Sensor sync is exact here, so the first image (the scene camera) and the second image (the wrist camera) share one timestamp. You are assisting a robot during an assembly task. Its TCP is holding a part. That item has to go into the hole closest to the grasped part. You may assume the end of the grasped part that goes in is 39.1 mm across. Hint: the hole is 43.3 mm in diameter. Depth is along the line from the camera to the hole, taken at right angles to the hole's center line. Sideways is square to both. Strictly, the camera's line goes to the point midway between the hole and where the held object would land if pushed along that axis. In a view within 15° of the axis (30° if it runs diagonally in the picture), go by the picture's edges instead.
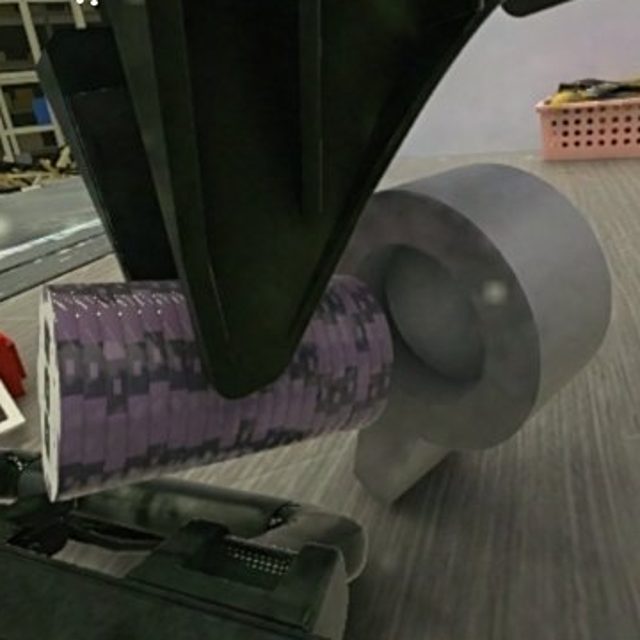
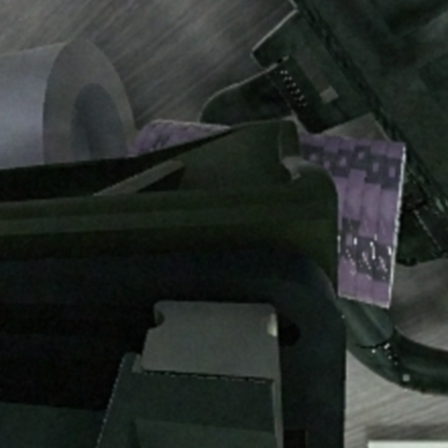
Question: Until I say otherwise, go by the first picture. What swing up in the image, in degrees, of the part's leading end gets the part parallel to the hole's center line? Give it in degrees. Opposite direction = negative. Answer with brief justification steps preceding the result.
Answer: Leading end at (345, 350)
50 mm back along its center line: (142, 378)
If it were straight, that would be at (161, 452)
The difference has a component of 74.6 px up in the image
At about 5.0 px/mm, that's 74.6 / 5.0 = 14.9 mm
Its rear end leans asin(14.9 / 50) = 17° that way, so its leading end points down in the image
=> 17
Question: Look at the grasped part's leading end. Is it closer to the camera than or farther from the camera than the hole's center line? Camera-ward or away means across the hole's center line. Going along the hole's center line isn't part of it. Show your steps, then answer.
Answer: The first picture: leading end at (345, 350), hole at (411, 325)
The second picture: leading end at (153, 182), hole at (103, 154)
Let g be the gap along the axis, d the offset away from the first picture's camera, and s the offset downward in the first picture
s ≈ -2.6 mm
In the first picture it looks 17.8 mm out along the axis: 0.75 g + 0.67 d + 0.01 s = 17.8
In the second picture it looks 10.6 mm across the axis (down is positive): 0.64 d - 0.77 s = 10.6
Solving: g = 11.8 mm, d = 13.4 mm
=> Farther
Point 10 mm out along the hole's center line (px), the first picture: (384, 341)
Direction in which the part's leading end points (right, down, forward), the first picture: [0.81, -0.01, 0.58]
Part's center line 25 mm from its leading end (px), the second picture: (231, 195)
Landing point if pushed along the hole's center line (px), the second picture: (118, 186)
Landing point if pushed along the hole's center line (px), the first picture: (377, 333)
